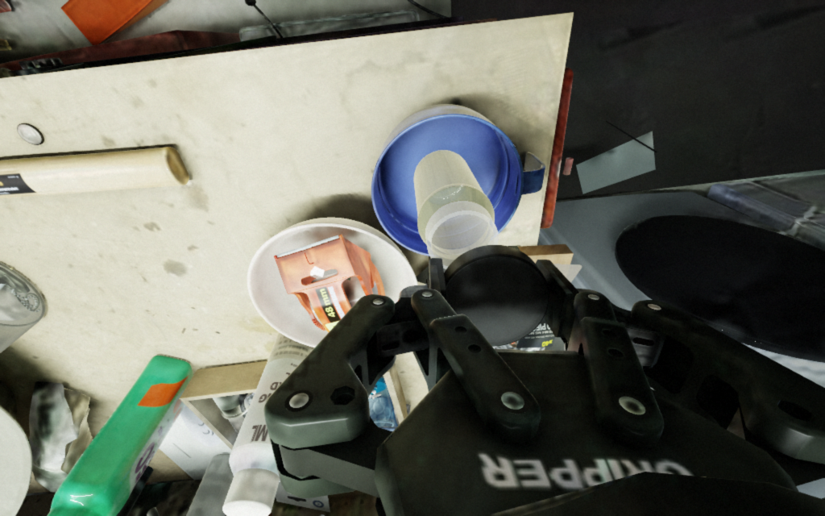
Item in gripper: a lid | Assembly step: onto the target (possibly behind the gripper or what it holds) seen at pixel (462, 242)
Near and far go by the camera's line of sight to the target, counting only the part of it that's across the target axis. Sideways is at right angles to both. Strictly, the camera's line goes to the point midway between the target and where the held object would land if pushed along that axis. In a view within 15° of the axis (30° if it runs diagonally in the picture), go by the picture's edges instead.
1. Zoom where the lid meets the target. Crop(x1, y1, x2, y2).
crop(350, 180, 570, 400)
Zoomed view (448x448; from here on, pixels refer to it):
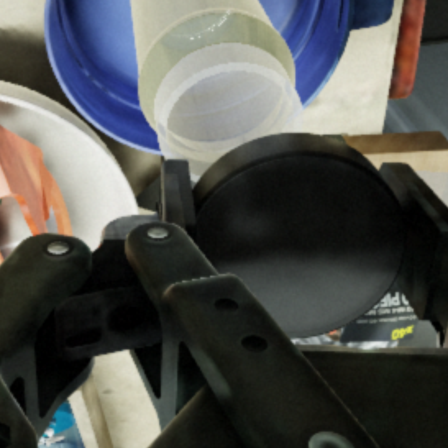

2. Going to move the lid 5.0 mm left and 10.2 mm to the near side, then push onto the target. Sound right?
No. Swing the lid's tail end 11° to the far side, pivoting on its leading end. Then make that move, and guide it straight on.
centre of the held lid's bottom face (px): (286, 227)
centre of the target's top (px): (230, 128)
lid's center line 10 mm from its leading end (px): (293, 250)
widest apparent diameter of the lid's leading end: 212 px
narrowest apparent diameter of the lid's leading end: 178 px
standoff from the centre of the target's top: 33.2 mm
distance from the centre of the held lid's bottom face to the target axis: 11.3 mm
